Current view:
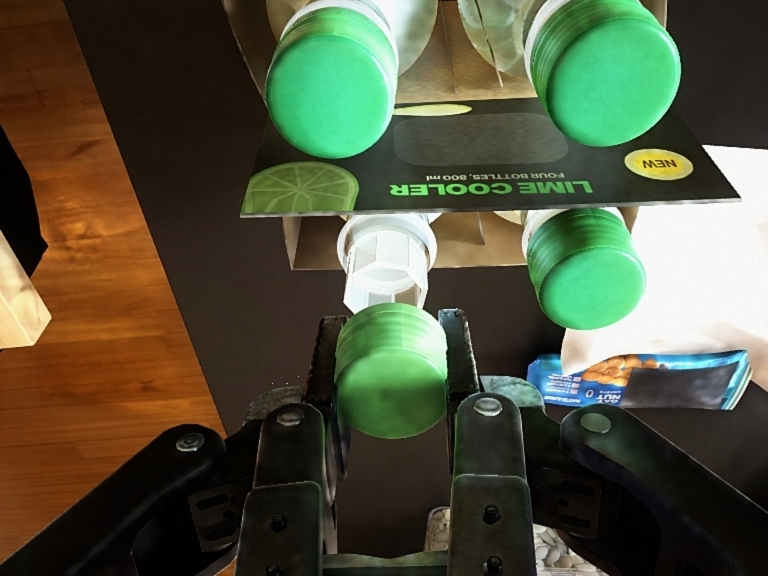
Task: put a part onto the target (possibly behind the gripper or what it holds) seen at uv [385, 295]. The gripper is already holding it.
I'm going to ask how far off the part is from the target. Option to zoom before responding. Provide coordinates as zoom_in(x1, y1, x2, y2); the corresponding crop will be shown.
zoom_in(300, 230, 530, 460)
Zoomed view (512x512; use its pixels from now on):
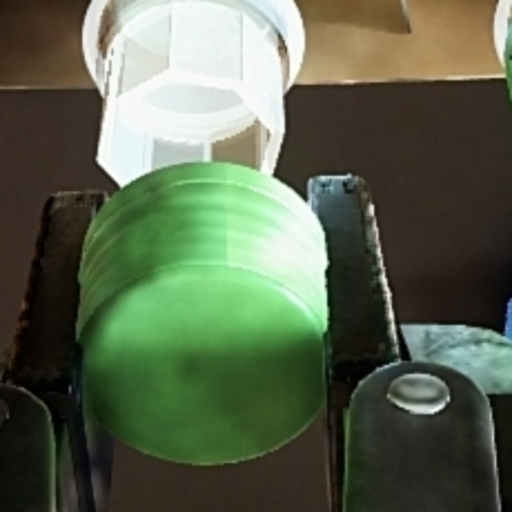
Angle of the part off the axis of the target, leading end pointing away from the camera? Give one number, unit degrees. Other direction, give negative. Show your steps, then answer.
Leading end at (205, 264)
10 mm back along its center line: (205, 324)
If it were straight, that would be at (204, 333)
The difference has a component of 8.0 px nearer to the camera
At about 7.14 px/mm, that's 8.0 / 7.14 = 1.1 mm
Its back end leans asin(1.1 / 10) = 6° that way, so its leading end points further from the camera
=> +6
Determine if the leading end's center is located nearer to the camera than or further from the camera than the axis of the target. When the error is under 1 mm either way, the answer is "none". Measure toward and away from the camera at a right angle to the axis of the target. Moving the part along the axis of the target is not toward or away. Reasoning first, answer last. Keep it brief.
Leading end at (205, 264), target at (189, 145)
Gap along the axis ≈ 12.2 mm
Pushed straight on, it lands at (206, 189)
Its miss has a component of 43.5 px further from the camera
Scale that way ≈ 7.04 px/mm
Offset = 43.5 / 7.04 = 6.2 mm
=> further
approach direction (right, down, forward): [0.02, -0.61, 0.79]
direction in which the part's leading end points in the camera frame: [0.02, -0.52, 0.86]
